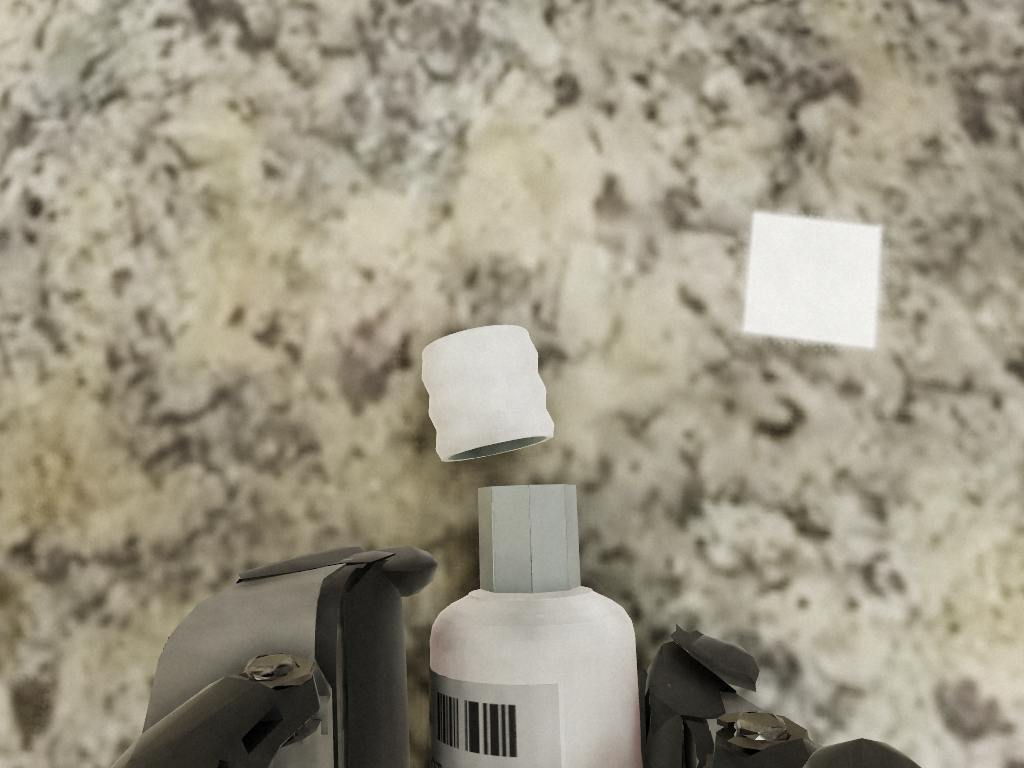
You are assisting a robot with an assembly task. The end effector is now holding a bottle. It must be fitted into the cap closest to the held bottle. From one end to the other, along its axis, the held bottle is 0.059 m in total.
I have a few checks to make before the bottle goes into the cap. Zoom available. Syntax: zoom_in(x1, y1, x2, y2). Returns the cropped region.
zoom_in(200, 188, 780, 768)
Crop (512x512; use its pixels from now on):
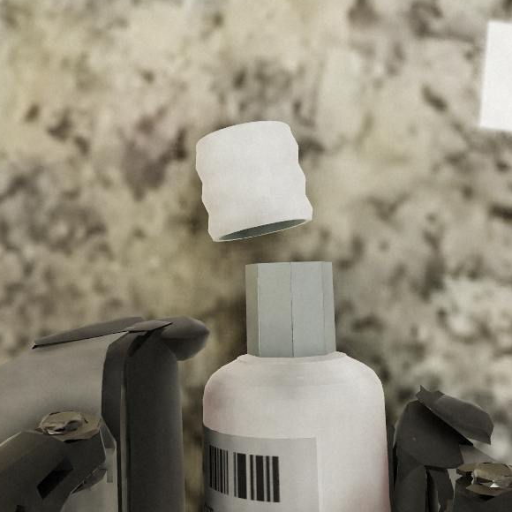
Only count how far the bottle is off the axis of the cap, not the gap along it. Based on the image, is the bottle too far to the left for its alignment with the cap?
No
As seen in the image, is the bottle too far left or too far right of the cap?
Too far right
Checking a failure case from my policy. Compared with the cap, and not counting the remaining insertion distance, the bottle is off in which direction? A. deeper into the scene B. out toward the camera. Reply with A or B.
B
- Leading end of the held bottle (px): (288, 263)
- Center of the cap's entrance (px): (262, 229)
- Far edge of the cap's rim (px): (264, 233)
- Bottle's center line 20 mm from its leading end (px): (292, 374)
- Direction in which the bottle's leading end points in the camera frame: [-0.03, -0.98, 0.18]
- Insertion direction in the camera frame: [-0.21, -0.96, 0.19]
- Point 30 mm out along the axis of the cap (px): (296, 386)
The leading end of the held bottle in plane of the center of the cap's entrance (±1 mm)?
No
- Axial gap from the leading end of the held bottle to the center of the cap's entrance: 7.6 mm
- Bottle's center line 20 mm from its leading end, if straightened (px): (312, 372)
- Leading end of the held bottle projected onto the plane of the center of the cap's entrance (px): (280, 224)
